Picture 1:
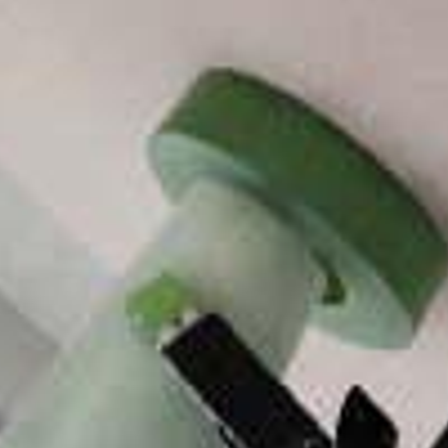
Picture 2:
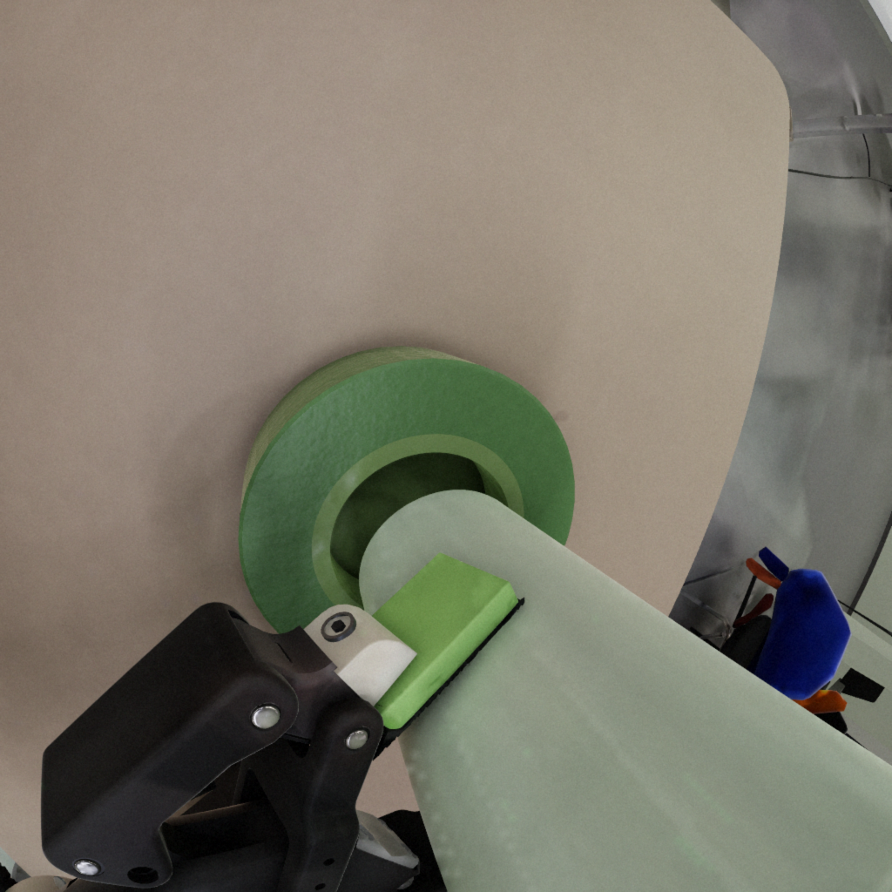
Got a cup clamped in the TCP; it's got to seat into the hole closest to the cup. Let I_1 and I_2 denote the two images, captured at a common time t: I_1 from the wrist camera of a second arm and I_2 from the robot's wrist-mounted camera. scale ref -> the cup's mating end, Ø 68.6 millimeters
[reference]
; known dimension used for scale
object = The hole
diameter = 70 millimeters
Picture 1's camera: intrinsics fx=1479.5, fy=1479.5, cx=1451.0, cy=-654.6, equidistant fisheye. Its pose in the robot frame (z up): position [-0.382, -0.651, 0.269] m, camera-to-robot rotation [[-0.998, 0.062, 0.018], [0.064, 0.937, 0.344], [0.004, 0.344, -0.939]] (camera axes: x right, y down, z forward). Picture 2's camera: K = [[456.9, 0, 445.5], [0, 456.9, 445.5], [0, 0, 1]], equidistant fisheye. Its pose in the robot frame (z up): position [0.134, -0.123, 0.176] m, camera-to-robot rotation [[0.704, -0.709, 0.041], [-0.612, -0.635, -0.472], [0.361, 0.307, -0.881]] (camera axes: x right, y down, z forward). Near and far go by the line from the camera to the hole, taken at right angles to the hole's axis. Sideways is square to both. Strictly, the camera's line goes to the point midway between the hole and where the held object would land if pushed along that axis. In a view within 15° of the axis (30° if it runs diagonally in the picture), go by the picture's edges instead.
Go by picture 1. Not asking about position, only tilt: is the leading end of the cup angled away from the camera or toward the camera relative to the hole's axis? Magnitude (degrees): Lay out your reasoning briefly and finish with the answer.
If it were straight, the cup would be seen about 71° from end-on
It's seen about 71° from end-on
Its rear end leans 71 - 71 = 0°
Answer: 0°
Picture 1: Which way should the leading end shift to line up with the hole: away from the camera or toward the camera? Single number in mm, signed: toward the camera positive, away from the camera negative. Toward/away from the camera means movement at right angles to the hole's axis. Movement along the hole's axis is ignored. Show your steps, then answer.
Picture 1: leading end at [261, 233], hole at [275, 249]
Picture 2: leading end at [443, 567], hole at [425, 542]
Let g be the gap along the axis, d the offset away from picture 1's camera, and s the offset to the right in picture 1
s ≈ -8.0 mm
In picture 1 it looks -1.8 mm out along the axis: 0.94 g + 0.33 d = -1.8
In picture 2 it looks 11.6 mm out along the axis: 0.58 g - 0.66 d - 0.47 s = 11.6
Solving: g = 1.7 mm, d = -10.4 mm
Answer: -10.4
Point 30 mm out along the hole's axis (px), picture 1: [242, 302]
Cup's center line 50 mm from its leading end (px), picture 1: [205, 324]
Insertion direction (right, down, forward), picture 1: [0.00, -0.34, 0.94]
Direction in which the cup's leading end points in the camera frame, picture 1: [0.00, -0.36, 0.93]
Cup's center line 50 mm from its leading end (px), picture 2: [502, 651]
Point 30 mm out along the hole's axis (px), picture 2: [456, 588]
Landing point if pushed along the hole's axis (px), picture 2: [441, 564]
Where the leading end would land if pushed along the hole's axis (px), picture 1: [263, 230]
